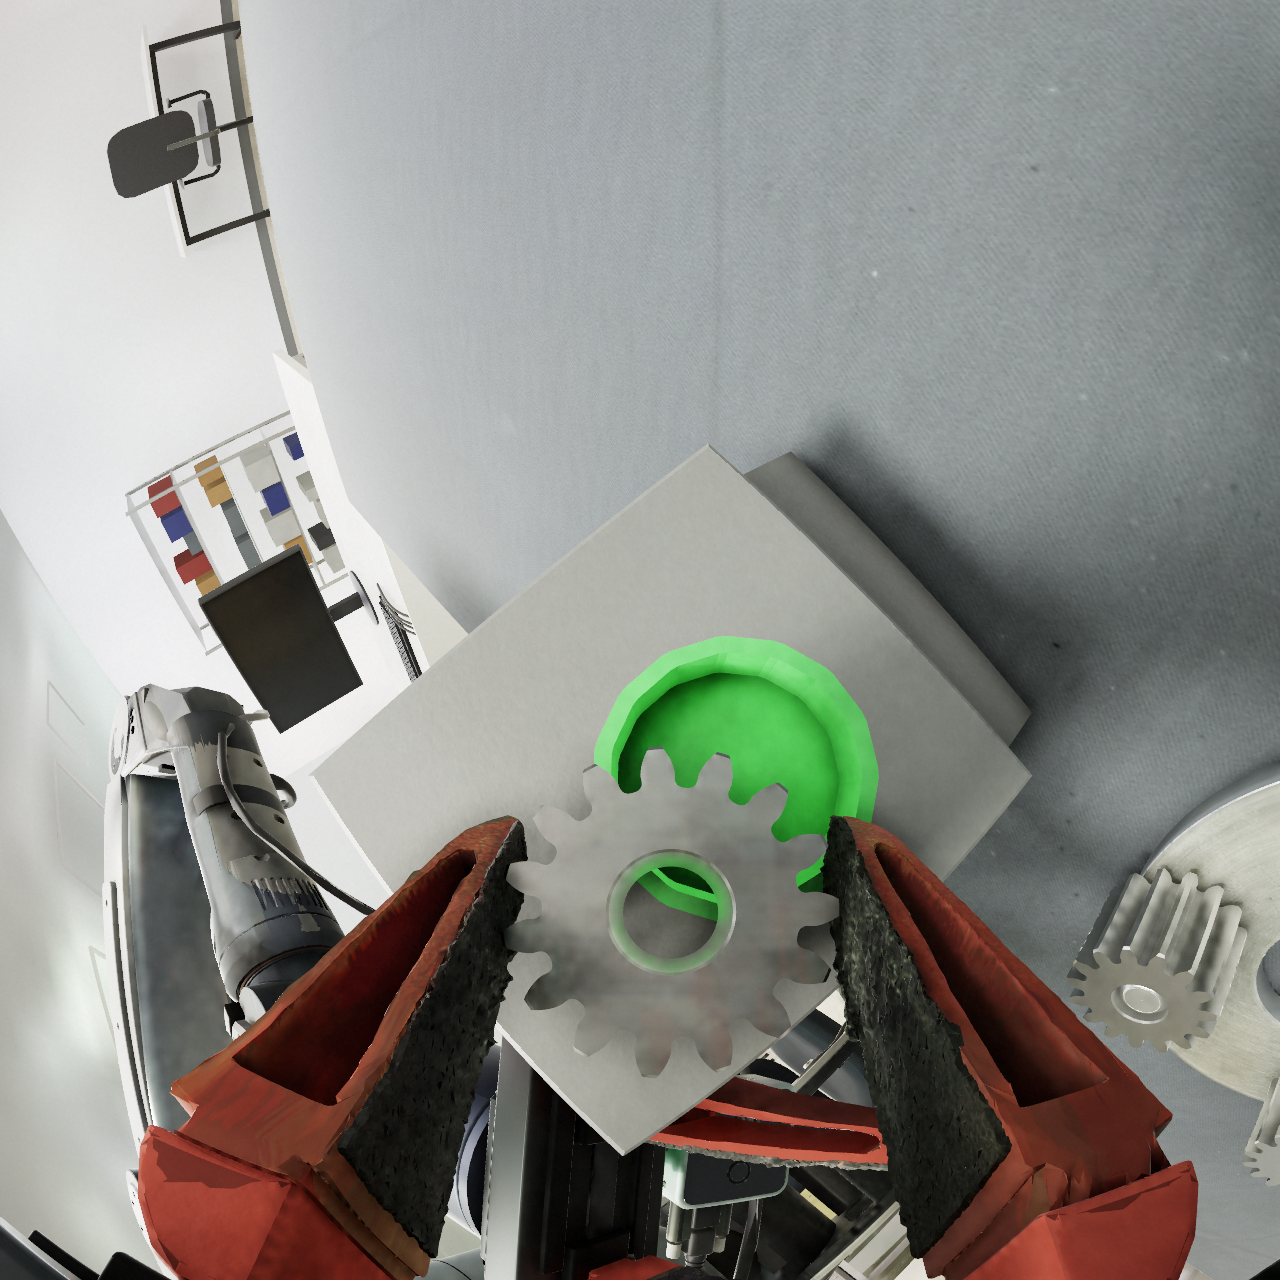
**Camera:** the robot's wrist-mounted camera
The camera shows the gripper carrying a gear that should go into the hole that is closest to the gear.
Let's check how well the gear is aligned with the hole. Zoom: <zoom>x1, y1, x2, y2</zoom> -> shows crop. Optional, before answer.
<zoom>320, 560, 1040, 1280</zoom>
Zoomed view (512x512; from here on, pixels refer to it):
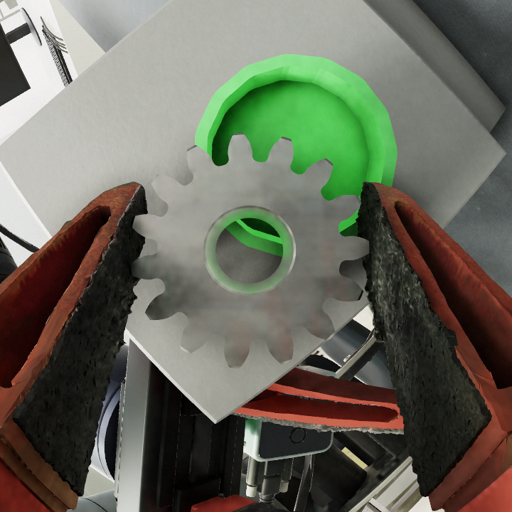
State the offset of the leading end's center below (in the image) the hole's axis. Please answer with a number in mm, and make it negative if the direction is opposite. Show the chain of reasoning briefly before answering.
Leading end at (249, 250), hole at (297, 154)
Gap along the axis ≈ 4.3 mm
Pushed straight in, it lands at (249, 248)
Its miss has a component of 93.4 px down in the image
Scale that way ≈ 4.2 px/mm
Offset = 93.4 / 4.2 = 22.2 mm
Answer: 22.2
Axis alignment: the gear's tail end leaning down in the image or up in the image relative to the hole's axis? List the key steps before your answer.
Leading end at (249, 250)
20 mm back along its center line: (249, 250)
If it were straight, that would be at (250, 265)
The difference has a component of 15.0 px up in the image
At about 5.28 px/mm, that's 15.0 / 5.28 = 2.8 mm
Its tail end leans asin(2.8 / 20) = 8° that way, so its leading end points down in the image
Answer: Up
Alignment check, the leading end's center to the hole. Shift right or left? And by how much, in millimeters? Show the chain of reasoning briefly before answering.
Leading end at (249, 250), hole at (297, 154)
Gap along the axis ≈ 4.3 mm
Pushed straight in, it lands at (249, 248)
Its miss has a component of 49.4 px left
Scale that way ≈ 4.26 px/mm
Offset = 49.4 / 4.26 = 11.6 mm
Answer: Right, 11.6 mm
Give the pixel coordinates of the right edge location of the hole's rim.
(385, 150)
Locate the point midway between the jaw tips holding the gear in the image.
(252, 226)
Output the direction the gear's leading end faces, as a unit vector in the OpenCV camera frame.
[0.05, 0.41, 0.91]
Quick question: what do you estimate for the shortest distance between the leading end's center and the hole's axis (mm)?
25.1 mm
